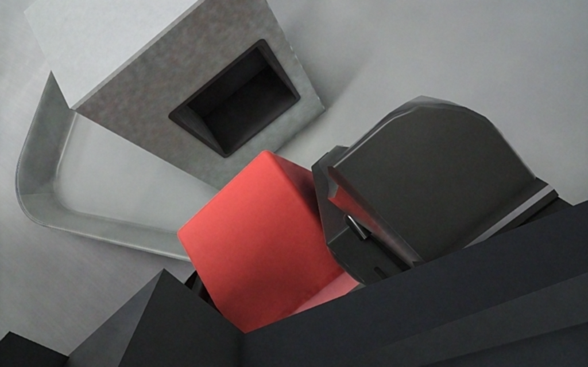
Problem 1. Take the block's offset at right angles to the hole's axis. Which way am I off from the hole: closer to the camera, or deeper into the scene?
Closer to the camera.
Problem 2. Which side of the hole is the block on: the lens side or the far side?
the lens side
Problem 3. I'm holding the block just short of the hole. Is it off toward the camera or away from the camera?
It's off toward the camera.
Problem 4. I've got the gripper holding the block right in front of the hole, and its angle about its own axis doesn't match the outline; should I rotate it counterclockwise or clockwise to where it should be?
Rotate it 9.4° clockwise.
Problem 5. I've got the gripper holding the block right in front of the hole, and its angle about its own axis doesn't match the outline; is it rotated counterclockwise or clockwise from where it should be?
It's rotated 9.4° counterclockwise from where it should be.
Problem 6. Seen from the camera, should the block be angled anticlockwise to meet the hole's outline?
No
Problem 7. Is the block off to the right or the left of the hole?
It's off to the left.
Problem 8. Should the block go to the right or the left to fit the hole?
It should go to the right.
